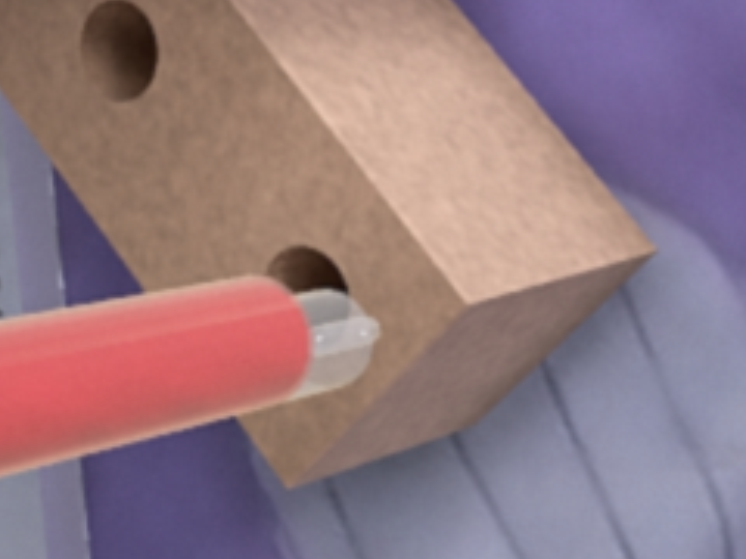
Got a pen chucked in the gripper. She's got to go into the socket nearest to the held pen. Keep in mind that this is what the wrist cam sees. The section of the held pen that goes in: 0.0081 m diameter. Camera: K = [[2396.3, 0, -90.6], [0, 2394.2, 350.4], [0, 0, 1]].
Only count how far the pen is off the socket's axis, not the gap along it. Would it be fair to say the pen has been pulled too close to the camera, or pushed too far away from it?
pulled

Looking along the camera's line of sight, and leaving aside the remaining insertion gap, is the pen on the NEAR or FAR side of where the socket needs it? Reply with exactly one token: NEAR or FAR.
NEAR

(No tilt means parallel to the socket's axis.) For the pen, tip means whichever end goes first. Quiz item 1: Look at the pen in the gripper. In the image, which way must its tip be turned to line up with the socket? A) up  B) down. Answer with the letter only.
A

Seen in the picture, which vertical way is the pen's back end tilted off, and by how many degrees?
Up, 1.6°

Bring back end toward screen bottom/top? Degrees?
Toward screen bottom, 1.6°

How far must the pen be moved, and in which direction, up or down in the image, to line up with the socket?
3.9 mm up

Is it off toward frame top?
No

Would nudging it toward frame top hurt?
No

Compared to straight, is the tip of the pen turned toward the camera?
No
